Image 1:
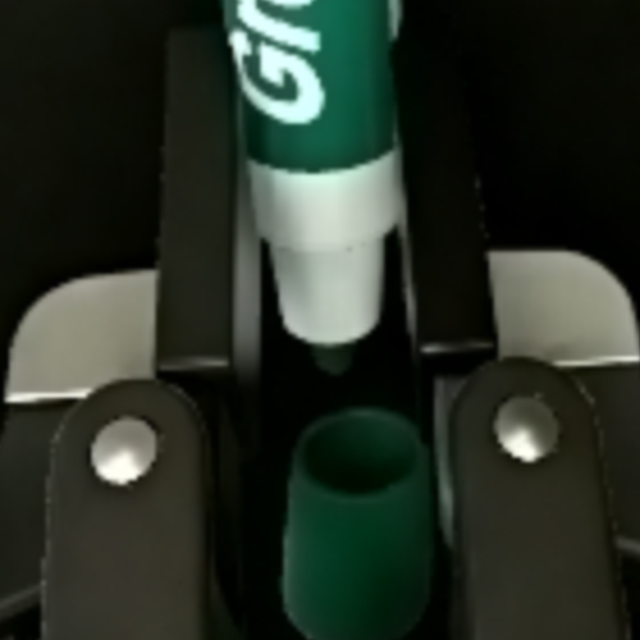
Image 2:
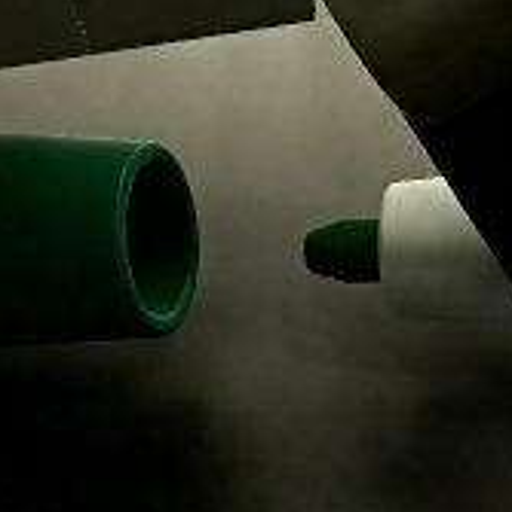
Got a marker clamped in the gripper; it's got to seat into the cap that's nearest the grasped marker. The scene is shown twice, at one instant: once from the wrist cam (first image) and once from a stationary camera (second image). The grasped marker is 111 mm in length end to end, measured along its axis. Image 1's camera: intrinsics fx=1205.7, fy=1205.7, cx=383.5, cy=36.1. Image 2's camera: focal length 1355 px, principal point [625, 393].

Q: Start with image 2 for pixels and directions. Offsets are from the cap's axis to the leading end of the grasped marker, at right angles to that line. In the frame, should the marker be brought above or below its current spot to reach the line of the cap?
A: Above

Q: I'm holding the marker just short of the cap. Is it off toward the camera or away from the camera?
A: It's off away from the camera.

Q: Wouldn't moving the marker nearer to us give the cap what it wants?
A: Yes

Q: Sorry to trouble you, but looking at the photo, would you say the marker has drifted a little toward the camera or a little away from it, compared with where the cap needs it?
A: away
